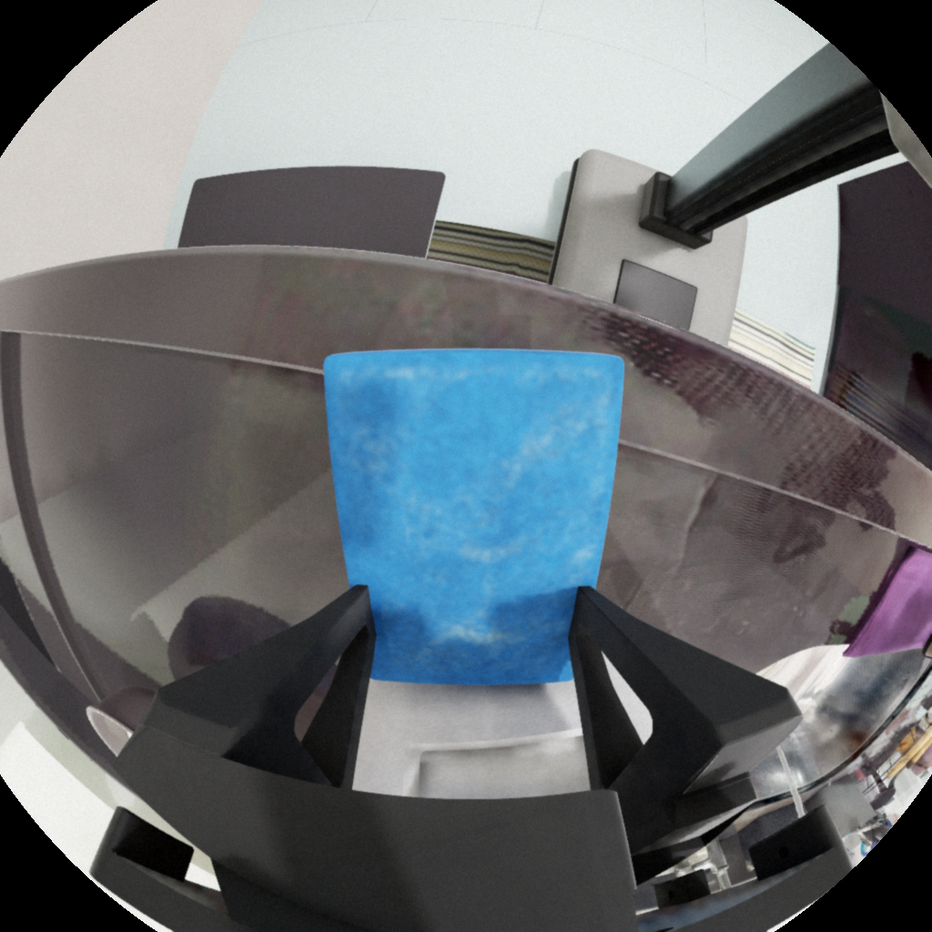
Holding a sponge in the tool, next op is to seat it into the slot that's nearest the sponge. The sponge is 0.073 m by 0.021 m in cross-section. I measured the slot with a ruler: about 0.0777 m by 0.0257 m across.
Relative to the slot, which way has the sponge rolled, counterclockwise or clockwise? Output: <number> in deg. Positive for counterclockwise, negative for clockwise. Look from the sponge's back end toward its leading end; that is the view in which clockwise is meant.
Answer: 1

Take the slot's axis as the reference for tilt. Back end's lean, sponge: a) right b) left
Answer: a

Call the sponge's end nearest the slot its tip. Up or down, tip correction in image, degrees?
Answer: Up 19°

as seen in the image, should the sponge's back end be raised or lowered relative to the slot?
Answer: it should be lowered.

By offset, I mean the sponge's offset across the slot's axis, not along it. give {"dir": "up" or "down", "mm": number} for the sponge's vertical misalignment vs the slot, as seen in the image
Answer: {"dir": "up", "mm": 39.5}

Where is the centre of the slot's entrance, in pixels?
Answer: x=509, y=771

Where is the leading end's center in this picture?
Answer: x=471, y=666

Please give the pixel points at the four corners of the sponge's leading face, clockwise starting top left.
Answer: x=379, y=643, x=563, y=644, x=573, y=683, x=368, y=681

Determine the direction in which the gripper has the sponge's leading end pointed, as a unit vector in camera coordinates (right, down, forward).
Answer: [0.00, 0.95, 0.32]

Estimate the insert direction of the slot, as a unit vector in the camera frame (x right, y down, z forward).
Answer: [0.27, 0.76, 0.59]

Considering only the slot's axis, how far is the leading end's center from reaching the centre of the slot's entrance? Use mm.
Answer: Can't tell exactly from nearly end-on: probably 2 to 17 mm. A look from the side would help.

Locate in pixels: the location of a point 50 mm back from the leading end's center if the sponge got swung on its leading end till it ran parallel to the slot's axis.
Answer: x=423, y=597

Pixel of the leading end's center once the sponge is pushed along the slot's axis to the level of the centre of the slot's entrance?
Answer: x=479, y=676
